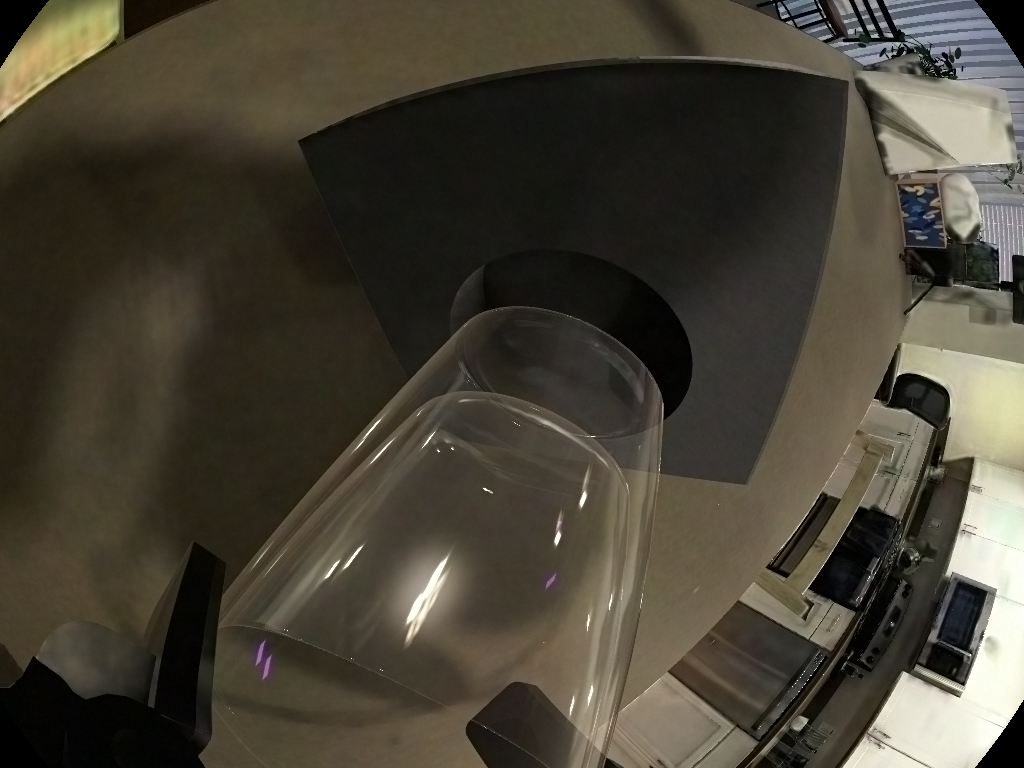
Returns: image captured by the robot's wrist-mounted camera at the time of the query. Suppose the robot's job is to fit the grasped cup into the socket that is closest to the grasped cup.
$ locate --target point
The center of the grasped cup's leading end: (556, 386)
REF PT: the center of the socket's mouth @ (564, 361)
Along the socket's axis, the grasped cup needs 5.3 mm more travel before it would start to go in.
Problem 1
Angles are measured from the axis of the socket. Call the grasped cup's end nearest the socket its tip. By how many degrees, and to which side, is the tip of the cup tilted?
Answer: 3° to the right
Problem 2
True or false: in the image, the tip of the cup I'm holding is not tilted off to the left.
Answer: True
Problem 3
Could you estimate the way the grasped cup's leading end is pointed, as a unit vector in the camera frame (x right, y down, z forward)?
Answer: [0.40, -0.77, 0.50]
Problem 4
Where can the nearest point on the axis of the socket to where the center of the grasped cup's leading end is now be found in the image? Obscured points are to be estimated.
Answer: (558, 377)
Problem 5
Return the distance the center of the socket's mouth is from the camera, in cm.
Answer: 9.7 cm
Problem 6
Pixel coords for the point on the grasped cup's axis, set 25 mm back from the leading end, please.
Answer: (512, 481)
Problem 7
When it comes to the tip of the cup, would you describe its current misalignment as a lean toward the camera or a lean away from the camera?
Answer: Toward
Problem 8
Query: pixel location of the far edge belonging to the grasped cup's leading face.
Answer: (539, 431)
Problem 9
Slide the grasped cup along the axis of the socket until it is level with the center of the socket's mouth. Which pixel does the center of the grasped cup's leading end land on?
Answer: (562, 370)
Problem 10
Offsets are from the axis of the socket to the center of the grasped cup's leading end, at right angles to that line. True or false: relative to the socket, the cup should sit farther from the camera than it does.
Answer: False
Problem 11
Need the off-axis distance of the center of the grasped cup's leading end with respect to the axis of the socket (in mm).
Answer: 3
